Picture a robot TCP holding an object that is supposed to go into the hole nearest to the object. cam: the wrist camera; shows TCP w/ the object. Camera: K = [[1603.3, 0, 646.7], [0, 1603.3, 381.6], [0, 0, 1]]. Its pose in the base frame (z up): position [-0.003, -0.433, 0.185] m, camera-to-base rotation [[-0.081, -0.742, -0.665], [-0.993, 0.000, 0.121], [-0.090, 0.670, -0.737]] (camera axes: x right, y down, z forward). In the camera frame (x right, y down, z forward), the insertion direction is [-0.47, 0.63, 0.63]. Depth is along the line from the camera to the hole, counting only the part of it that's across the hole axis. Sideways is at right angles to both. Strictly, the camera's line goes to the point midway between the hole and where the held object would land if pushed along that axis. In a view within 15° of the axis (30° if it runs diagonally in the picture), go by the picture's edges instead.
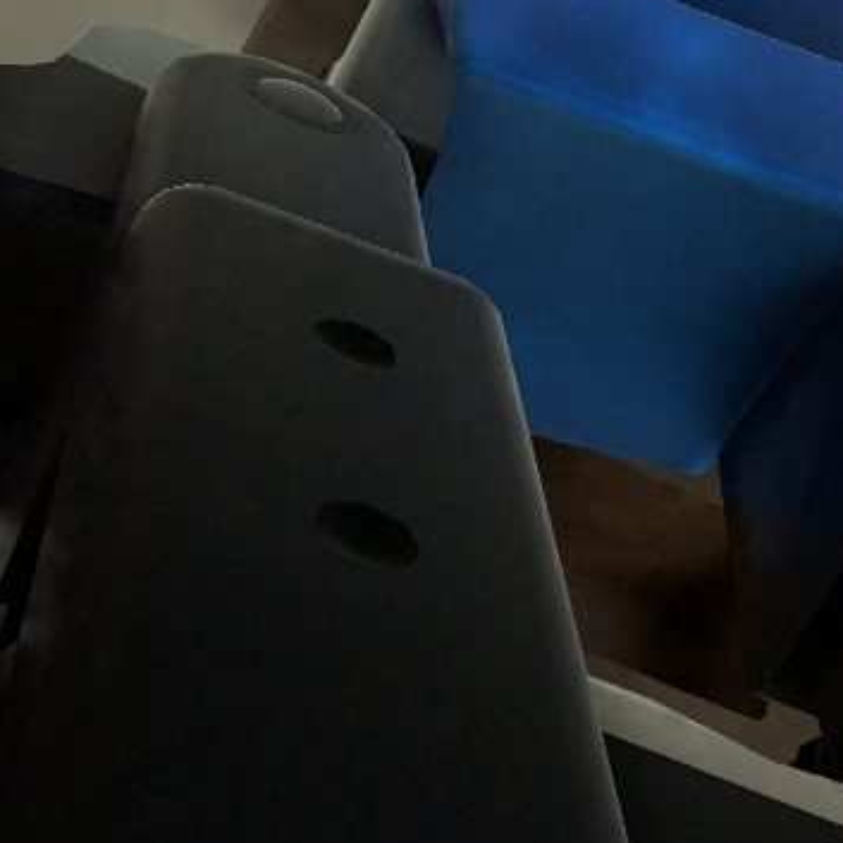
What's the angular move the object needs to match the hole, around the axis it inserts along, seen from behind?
11 degrees clockwise

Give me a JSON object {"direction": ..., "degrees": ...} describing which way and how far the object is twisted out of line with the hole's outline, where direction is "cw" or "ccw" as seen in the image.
{"direction": "ccw", "degrees": 11}

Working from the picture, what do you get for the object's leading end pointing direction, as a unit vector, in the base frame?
[-0.85, 0.52, 0.00]

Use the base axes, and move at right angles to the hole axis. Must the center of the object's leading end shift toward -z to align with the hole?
No

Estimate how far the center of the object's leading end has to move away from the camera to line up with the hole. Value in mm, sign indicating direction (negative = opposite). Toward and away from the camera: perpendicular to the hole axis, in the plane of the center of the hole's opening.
-2.4

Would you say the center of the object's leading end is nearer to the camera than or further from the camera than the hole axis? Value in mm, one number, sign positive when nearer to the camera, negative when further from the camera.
-2.4

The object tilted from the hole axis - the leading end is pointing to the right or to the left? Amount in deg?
Right, 1°

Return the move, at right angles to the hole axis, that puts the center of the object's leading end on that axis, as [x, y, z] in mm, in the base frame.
[-6.4, -10.0, 6.2]

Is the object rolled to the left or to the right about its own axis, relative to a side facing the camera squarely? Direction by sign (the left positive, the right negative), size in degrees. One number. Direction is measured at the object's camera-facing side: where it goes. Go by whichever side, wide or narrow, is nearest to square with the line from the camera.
-23

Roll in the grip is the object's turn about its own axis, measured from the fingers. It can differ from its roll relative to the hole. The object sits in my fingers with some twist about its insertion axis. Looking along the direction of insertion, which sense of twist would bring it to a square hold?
Clockwise

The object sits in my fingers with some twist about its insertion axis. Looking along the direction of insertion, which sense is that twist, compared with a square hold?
Counterclockwise
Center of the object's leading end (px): x=507, y=355
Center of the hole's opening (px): x=578, y=539
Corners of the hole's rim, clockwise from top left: x=397, y=362, x=779, y=532, x=770, y=726, x=336, y=549
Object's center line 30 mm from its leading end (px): x=684, y=64
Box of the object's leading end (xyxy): [294, 222, 703, 487]
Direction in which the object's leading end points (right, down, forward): [-0.45, 0.63, 0.63]

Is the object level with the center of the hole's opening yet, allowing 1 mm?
No
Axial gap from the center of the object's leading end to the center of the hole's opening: 9.6 mm
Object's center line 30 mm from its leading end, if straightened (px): x=693, y=68
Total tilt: 1°
